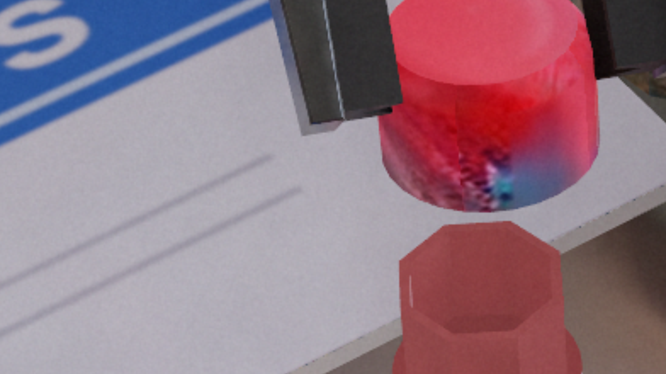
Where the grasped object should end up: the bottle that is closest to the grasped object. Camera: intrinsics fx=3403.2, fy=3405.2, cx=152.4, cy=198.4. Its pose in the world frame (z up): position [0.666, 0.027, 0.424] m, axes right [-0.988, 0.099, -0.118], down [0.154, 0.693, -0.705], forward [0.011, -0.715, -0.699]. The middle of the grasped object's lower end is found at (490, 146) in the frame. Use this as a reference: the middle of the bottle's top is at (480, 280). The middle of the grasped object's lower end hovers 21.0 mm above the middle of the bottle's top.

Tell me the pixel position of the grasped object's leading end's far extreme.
(485, 82)
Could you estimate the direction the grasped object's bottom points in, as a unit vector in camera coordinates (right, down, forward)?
[0.12, 0.78, 0.61]
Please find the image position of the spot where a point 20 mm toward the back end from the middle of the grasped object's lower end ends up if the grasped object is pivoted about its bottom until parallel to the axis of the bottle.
(482, 35)
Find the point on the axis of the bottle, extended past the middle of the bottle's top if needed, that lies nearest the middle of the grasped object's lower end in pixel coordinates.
(472, 170)
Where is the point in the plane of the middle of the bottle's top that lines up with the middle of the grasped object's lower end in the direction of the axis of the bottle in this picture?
(497, 256)
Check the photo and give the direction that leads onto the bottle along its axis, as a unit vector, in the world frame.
[0.00, 0.00, -1.00]
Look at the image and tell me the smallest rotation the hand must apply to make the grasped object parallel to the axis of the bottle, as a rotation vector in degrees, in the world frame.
[-7, 0, 0]
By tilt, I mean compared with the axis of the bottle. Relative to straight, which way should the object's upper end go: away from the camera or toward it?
Its upper end should go toward the camera.
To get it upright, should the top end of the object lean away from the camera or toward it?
toward
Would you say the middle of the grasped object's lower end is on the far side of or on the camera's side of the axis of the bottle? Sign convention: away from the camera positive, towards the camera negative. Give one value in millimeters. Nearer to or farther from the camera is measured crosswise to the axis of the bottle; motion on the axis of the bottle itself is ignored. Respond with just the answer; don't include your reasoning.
4.3
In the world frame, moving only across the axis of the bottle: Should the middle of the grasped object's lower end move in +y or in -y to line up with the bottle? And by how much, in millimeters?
+y, 3.9 mm
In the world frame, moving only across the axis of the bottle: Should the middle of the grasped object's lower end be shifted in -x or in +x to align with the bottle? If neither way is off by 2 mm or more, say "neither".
+x
